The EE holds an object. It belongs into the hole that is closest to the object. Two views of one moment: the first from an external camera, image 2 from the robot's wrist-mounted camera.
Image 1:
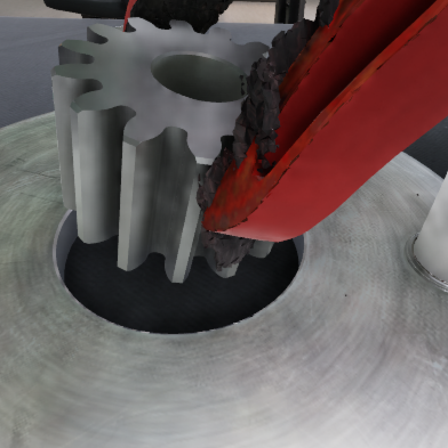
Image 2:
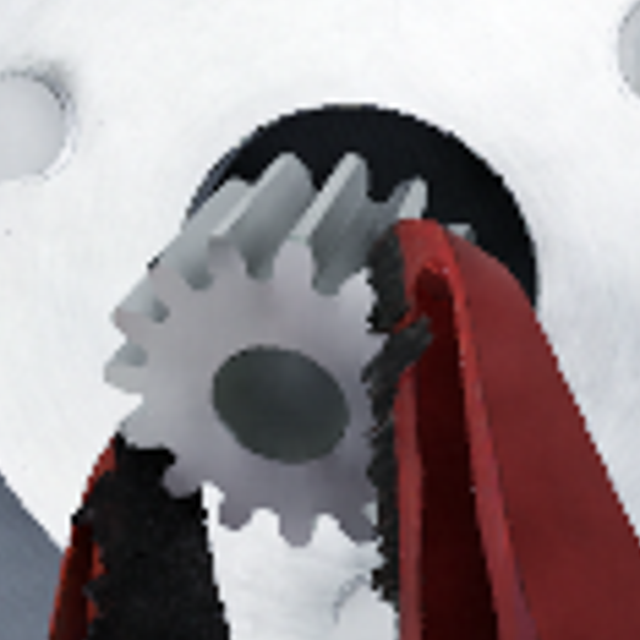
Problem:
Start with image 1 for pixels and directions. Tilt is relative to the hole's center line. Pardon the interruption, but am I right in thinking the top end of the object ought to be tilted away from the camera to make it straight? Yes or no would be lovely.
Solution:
Yes
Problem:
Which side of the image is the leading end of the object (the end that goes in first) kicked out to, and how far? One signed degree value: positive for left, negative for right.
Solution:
9°
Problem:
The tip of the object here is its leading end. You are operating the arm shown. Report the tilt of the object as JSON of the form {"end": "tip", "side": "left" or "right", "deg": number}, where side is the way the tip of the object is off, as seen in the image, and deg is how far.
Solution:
{"end": "tip", "side": "left", "deg": 9}
